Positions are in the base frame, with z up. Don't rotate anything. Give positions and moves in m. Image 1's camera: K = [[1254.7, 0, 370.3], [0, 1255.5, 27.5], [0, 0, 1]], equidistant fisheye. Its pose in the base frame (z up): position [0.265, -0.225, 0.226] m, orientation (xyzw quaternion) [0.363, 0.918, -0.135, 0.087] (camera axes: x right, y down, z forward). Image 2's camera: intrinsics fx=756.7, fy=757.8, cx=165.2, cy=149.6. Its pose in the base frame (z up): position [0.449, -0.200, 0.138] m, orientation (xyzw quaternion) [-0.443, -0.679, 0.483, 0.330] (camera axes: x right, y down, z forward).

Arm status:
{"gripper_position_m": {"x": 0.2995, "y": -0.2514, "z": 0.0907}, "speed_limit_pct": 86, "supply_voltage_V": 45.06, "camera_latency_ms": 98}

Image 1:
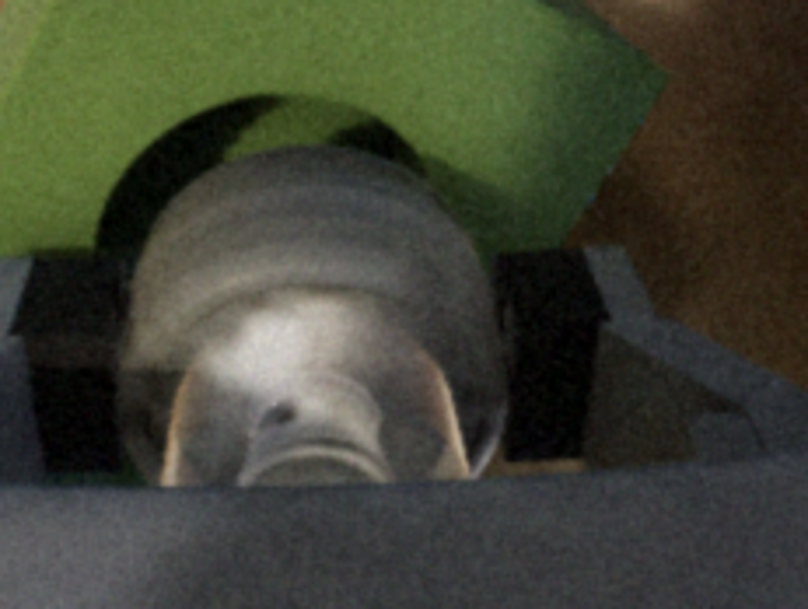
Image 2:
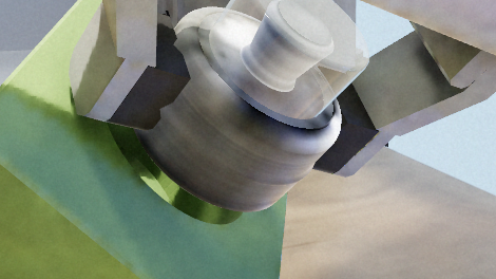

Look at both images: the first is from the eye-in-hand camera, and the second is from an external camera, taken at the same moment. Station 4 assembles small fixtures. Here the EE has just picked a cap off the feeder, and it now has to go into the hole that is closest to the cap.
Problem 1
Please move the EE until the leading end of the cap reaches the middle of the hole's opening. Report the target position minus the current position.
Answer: {"x": 0.0008, "y": -0.0066, "z": -0.0015}
